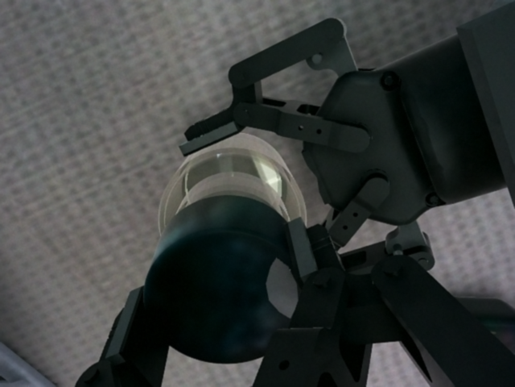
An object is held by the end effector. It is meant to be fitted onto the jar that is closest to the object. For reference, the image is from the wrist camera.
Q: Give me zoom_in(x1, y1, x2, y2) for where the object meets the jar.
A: zoom_in(90, 120, 340, 370)
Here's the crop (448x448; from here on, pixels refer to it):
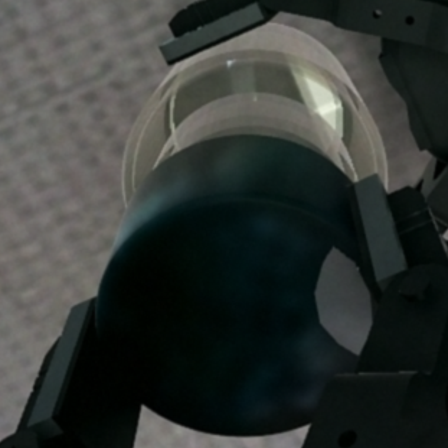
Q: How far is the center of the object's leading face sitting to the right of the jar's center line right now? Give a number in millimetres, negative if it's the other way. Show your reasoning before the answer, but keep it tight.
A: Leading end at (248, 250), jar at (253, 227)
Gap along the axis ≈ 6.0 mm
Pushed straight on, it lands at (248, 240)
Its miss has a component of 3.5 px left
Scale that way ≈ 4.15 px/mm
Offset = 3.5 / 4.15 = 0.8 mm
=> -0.8
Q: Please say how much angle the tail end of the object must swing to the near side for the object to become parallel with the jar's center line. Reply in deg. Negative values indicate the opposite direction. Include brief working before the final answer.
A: If it were straight, the object would be seen about 23° from end-on
It's seen about 33° from end-on
Its tail end leans 33 - 23 = 10° to the far side, so its leading end points to the near side
=> 10
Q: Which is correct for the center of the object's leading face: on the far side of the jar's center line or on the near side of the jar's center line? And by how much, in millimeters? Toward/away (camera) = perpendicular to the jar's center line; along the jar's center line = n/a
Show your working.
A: Leading end at (248, 250), jar at (253, 227)
Gap along the axis ≈ 6.0 mm
Pushed straight on, it lands at (248, 240)
Its miss has a component of 13.3 px to the far side
Scale that way ≈ 3.88 px/mm
Offset = 13.3 / 3.88 = 3.4 mm
=> 3.4 mm to the far side
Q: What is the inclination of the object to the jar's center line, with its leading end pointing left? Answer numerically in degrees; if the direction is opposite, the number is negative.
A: 1
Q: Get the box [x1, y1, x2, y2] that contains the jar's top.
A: [137, 115, 366, 330]
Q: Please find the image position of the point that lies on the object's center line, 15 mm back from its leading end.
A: (246, 288)
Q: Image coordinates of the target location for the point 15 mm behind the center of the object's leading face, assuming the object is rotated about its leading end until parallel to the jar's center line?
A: (246, 278)
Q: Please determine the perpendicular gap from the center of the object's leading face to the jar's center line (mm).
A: 3.5
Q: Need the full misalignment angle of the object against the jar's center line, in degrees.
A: 9
